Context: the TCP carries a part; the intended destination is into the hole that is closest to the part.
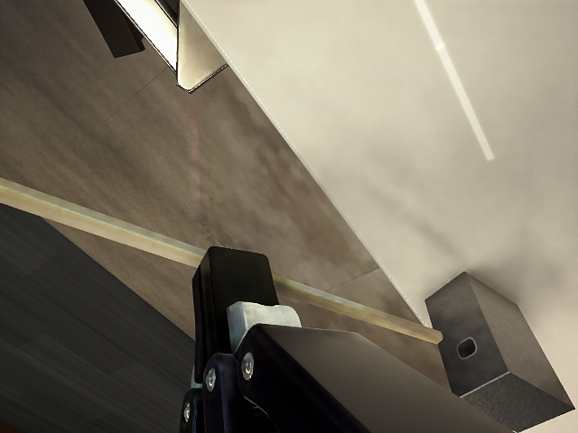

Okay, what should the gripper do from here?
Tilt the part's rear end 8.1° up in the image and 2.4° farther from the camera, pivoting on its leading end. Move the part 0.19 cm up in the image. Then slide it straight in.

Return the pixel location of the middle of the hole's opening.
(466, 348)

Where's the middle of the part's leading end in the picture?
(437, 337)

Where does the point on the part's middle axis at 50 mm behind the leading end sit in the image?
(338, 303)

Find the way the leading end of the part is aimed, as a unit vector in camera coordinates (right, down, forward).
[0.88, 0.36, 0.31]

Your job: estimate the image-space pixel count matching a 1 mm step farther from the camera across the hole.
1.9

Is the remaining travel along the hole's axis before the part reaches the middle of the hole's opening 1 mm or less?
no

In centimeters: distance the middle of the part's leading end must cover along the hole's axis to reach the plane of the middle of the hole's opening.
1.65 cm

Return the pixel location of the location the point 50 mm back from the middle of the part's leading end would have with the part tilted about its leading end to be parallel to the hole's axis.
(343, 285)

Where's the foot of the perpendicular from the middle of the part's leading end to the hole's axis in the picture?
(439, 333)

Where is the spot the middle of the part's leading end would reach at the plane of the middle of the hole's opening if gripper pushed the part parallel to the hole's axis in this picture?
(465, 352)
